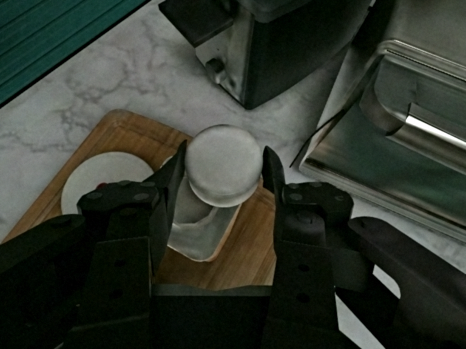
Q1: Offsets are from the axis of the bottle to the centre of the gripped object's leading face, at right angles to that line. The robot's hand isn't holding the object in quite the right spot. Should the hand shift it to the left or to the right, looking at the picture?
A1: It should shift it to the left.
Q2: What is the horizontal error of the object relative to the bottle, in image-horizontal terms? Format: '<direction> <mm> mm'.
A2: right 23.2 mm
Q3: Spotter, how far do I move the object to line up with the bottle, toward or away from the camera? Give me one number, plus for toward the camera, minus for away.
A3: +9.2 mm
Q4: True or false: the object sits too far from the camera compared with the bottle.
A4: True
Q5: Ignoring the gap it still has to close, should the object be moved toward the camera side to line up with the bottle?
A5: Yes
